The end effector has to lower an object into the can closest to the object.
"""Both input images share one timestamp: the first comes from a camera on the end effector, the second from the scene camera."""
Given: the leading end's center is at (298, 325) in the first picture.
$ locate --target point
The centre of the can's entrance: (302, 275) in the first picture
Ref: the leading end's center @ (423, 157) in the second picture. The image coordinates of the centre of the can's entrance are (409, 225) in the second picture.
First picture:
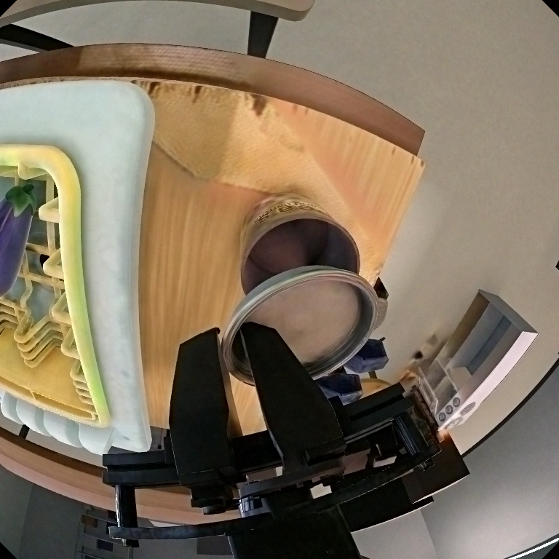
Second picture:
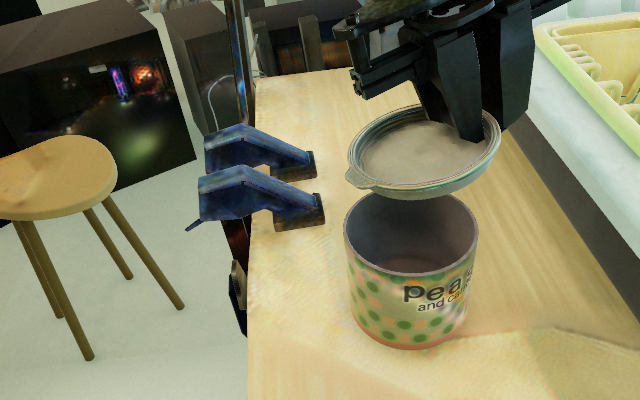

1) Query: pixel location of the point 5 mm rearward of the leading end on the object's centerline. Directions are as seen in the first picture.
(303, 334)

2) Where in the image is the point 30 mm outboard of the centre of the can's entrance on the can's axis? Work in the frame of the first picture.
(317, 310)

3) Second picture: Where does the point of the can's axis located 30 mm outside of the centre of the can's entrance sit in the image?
(410, 174)

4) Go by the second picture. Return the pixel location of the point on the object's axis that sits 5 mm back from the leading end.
(421, 148)

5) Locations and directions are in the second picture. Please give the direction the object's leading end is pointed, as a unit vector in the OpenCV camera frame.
[0.27, 0.76, 0.59]

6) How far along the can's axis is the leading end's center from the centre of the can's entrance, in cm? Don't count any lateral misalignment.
3.4 cm

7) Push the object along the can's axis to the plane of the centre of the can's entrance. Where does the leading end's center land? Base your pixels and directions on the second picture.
(421, 214)

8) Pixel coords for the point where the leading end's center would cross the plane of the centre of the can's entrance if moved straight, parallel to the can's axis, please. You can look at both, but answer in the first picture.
(286, 283)

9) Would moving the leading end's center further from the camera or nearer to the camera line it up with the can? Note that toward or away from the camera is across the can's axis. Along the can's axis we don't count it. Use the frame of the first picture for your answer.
Nearer

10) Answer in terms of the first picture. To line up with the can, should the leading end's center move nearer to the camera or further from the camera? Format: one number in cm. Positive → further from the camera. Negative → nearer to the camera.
-0.1

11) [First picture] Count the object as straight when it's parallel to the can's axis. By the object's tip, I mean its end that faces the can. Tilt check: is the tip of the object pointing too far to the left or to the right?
left

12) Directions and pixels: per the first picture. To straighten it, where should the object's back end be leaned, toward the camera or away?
It should be leaned toward the camera.

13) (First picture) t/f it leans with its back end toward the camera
false

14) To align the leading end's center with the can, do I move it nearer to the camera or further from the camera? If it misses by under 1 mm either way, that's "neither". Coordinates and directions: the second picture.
Nearer

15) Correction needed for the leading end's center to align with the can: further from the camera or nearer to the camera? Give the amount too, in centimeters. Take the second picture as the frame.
0.8 cm nearer
